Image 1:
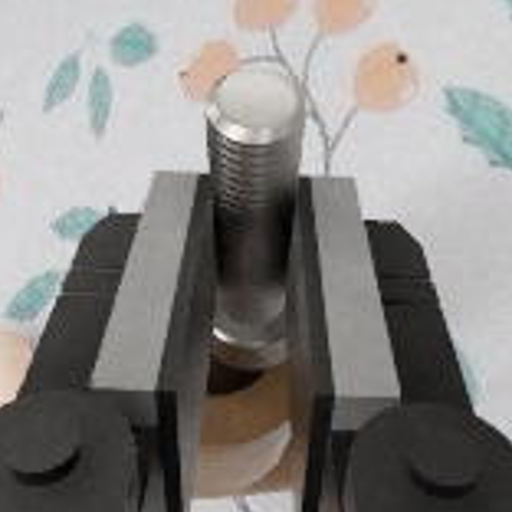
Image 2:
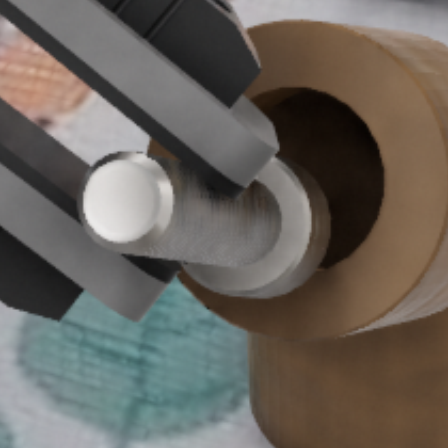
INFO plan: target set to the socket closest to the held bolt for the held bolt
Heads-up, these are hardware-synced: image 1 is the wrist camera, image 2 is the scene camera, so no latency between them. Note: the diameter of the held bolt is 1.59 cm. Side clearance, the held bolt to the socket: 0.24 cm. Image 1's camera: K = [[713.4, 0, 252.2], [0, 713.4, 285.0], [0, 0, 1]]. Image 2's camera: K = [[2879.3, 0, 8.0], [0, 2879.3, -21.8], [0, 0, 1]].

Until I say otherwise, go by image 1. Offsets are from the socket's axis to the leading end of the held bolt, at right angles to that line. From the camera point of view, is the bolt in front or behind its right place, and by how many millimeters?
Behind, 1.6 mm
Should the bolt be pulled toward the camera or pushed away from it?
pulled
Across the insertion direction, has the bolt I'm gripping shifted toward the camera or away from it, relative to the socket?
It has shifted away from the camera.
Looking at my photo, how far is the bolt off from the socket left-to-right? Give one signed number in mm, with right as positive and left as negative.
+5.6 mm
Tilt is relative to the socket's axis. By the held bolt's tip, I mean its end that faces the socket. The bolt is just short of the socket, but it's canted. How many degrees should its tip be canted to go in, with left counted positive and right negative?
+5°
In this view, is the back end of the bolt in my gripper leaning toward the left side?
Yes
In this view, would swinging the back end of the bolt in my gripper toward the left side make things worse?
Yes
